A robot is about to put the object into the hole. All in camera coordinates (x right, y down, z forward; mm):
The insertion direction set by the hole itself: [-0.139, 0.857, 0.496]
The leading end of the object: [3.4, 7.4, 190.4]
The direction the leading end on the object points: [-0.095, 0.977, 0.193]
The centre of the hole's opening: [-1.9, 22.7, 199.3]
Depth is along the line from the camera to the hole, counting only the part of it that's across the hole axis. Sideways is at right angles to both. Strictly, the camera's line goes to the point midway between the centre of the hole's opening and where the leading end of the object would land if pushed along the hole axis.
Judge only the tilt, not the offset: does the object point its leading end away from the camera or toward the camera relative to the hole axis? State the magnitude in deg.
19 deg toward
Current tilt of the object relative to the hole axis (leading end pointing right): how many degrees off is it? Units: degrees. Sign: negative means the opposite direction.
4
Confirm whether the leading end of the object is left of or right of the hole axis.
Right
